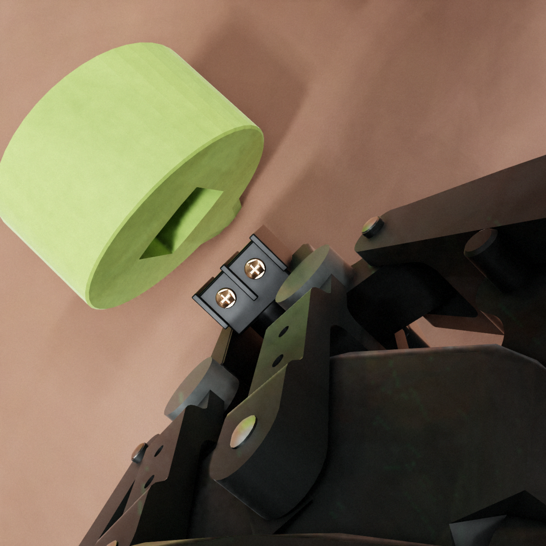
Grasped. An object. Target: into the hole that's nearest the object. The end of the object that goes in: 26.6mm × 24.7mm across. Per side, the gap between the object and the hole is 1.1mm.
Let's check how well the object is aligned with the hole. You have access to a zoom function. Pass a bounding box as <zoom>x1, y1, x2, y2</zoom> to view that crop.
<zoom>90, 130, 340, 380</zoom>
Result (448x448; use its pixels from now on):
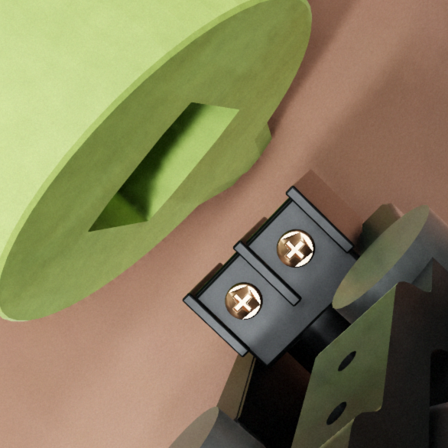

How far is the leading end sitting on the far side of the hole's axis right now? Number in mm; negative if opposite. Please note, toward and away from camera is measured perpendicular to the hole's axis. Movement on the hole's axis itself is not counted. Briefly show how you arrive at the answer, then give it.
Leading end at (249, 230), hole at (167, 167)
Gap along the axis ≈ 19.5 mm
Pushed straight in, it lands at (168, 154)
Its miss has a component of 8.6 px nearer to the camera
Scale that way ≈ 1.65 px/mm
Offset = 8.6 / 1.65 = 5.2 mm
=> -5.2

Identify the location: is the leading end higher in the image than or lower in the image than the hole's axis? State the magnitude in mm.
Higher, 1.7 mm

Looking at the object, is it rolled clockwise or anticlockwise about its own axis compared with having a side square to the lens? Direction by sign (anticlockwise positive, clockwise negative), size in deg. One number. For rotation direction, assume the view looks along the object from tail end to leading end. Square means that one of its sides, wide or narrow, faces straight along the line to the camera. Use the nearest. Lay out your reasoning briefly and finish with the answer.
Across its leading end, its midline runs from (198, 283) to (302, 175)
Square to the camera, that would run from (195, 286) to (303, 175)
So it's rolled about 15° anticlockwise
=> 15

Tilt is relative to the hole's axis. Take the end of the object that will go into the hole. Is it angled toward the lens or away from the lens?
Toward the lens

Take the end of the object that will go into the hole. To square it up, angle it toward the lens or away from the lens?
Away from the lens
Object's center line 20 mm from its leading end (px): (332, 310)
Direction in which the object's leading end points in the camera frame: [-0.72, -0.69, -0.08]
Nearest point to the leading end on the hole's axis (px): (246, 241)
